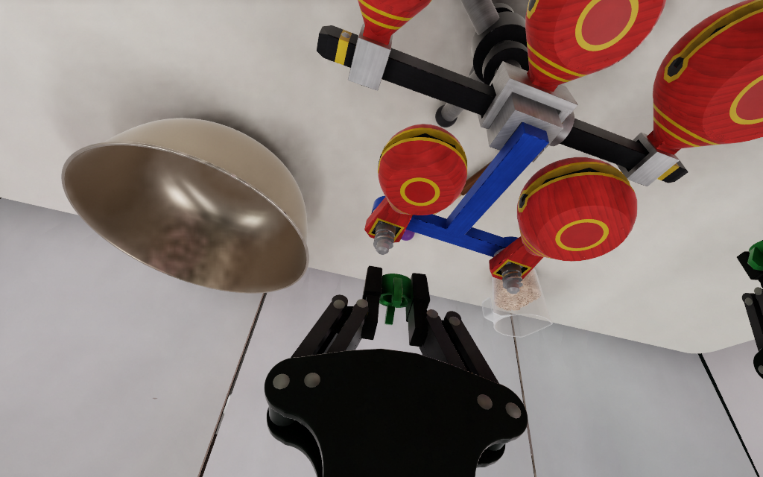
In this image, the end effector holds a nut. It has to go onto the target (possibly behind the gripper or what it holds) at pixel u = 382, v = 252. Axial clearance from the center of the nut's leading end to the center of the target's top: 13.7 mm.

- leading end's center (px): (395,281)
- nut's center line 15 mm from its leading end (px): (392,308)
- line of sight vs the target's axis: 55 degrees
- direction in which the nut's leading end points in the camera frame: [0.12, -0.82, 0.56]
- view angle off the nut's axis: 63 degrees
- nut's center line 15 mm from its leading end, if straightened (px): (393,307)
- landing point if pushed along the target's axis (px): (397,259)
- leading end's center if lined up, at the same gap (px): (379,274)
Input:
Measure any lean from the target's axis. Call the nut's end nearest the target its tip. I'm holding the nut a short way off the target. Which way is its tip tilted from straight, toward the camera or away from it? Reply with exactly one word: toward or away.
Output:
toward
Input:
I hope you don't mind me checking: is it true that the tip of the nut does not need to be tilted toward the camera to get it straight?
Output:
Yes
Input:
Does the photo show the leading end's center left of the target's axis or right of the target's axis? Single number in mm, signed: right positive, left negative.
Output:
9
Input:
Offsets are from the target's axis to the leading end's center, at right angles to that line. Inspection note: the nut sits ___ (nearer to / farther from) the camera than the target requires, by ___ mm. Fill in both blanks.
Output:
Farther from, 5 mm
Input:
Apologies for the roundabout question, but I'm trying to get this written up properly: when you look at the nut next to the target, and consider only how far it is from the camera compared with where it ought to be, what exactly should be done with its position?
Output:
Move it closer to the camera
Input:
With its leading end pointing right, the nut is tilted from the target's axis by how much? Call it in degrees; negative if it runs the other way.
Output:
0
